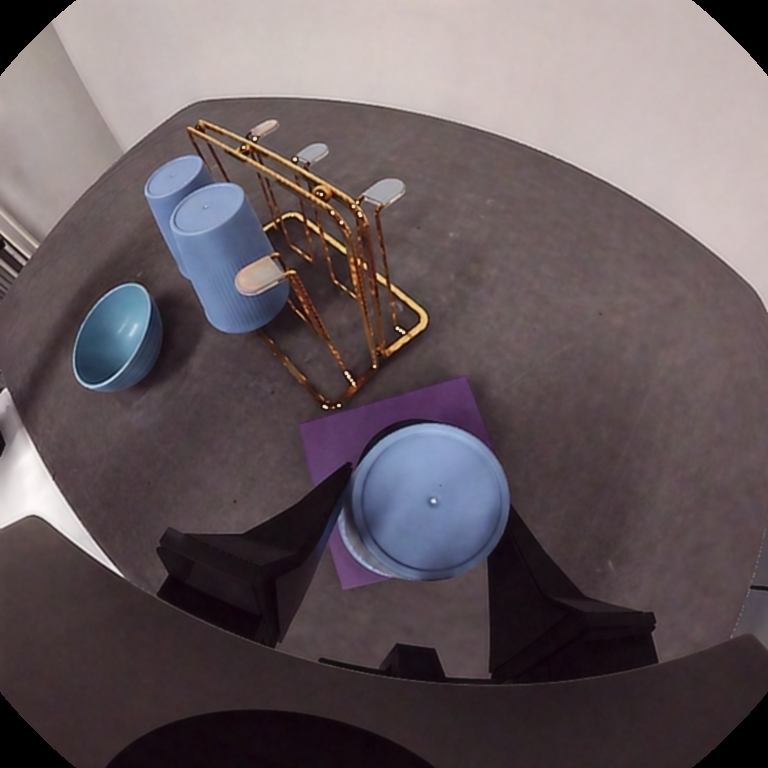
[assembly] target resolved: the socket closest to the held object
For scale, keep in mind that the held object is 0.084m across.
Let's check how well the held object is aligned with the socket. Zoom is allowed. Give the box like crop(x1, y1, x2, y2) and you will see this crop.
crop(190, 330, 550, 690)
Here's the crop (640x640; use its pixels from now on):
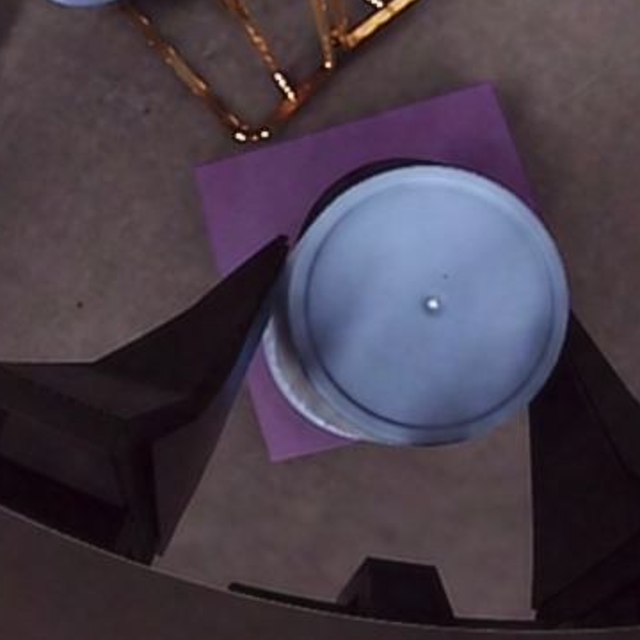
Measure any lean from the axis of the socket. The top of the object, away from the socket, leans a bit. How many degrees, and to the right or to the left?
4.6° to the right
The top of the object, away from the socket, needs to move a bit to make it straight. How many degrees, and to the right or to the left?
4.6° to the left
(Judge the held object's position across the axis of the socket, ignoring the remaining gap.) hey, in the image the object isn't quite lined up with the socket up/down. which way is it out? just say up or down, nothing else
down
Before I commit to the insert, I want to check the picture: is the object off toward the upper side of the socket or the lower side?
It's off toward the lower side in the picture.
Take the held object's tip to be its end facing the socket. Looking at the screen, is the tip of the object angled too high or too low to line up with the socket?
Too low
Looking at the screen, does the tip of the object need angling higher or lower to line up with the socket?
Higher
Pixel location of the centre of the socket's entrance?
(405,265)
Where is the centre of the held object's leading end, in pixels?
(378,327)
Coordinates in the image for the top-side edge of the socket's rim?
(403,157)
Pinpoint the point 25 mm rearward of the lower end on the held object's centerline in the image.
(386,324)
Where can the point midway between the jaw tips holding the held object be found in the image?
(417,285)
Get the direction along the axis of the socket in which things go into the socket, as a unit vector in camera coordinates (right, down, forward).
[0.04, 0.34, 0.94]
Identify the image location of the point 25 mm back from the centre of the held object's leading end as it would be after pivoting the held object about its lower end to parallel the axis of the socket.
(380,330)
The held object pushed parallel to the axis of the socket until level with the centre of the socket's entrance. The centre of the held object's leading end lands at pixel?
(378,327)
